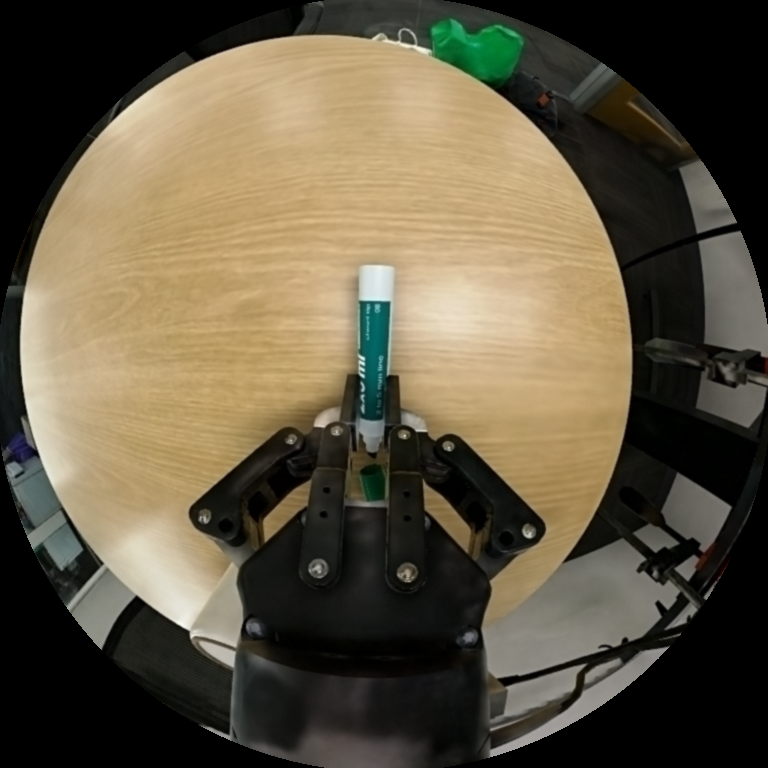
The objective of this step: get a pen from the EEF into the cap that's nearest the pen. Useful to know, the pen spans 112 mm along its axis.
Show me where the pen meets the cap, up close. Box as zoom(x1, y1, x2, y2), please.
zoom(330, 400, 430, 500)
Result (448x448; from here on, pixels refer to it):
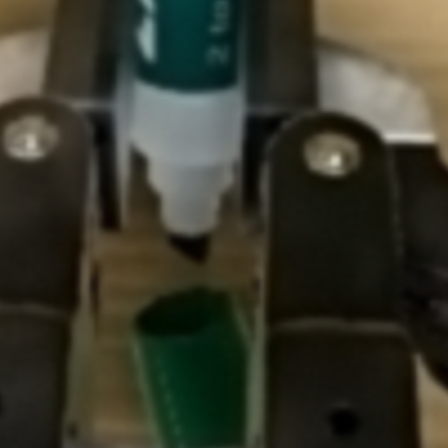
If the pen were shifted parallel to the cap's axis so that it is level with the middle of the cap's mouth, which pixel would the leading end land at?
[209, 306]
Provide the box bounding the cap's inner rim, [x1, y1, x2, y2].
[136, 288, 227, 338]
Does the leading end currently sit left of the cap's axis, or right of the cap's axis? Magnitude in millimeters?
right, 4.0 mm
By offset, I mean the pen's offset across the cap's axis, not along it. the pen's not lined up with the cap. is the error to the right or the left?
to the right
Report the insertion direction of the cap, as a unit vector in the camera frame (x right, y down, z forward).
[0.22, 0.95, 0.20]
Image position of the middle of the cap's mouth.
[182, 312]
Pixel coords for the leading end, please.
[195, 257]
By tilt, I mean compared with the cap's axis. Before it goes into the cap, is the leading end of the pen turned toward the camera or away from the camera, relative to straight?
away
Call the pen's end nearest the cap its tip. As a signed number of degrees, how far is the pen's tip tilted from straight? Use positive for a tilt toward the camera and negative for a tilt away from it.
-9.3°
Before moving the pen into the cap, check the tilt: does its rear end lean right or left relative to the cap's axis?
right
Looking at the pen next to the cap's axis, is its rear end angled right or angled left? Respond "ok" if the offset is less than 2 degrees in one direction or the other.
right
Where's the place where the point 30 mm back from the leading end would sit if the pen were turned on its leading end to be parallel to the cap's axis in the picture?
[143, 61]
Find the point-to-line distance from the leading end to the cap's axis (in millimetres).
4.0 mm
